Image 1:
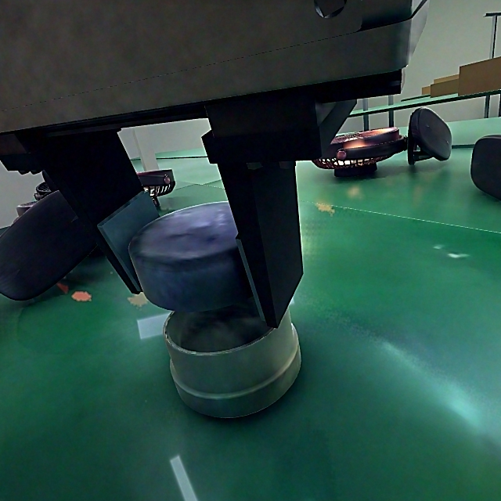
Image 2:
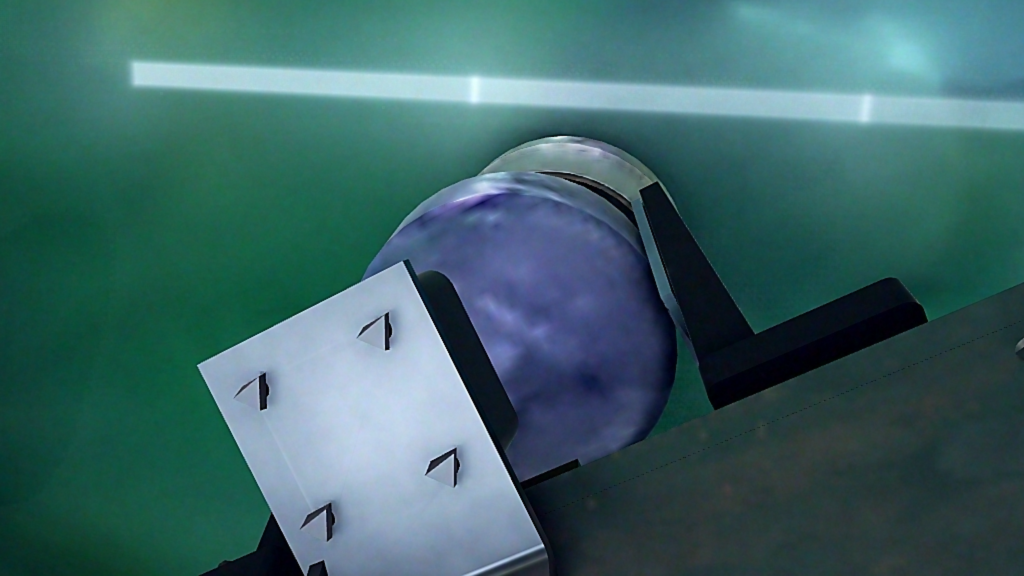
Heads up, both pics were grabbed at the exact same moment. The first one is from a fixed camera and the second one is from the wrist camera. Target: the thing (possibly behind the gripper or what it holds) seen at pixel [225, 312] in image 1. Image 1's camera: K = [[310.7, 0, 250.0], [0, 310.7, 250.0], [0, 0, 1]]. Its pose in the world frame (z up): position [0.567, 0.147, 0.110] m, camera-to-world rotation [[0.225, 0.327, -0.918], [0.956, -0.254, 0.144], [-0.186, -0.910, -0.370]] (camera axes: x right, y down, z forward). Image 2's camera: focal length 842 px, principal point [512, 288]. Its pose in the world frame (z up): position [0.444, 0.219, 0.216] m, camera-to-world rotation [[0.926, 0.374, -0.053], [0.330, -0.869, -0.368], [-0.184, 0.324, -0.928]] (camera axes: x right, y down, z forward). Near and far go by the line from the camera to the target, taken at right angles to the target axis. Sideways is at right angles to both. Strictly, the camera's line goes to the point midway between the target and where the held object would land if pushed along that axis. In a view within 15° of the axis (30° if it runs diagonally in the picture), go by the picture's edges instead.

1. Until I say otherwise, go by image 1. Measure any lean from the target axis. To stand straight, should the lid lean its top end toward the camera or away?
away

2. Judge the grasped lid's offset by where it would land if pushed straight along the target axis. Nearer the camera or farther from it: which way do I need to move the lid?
Nearer the camera.

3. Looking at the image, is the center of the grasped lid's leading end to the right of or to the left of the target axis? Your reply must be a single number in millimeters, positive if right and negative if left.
0
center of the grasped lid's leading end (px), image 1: [212, 267]
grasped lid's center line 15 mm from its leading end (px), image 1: [205, 237]
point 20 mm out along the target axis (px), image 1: [215, 274]
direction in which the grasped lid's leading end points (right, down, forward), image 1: [0.14, 0.88, 0.46]
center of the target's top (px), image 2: [550, 289]
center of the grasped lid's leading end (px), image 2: [517, 318]
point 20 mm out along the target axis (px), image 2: [537, 320]
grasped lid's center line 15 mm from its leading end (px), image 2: [511, 347]
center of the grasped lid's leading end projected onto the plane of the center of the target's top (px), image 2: [534, 284]
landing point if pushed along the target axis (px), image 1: [223, 308]
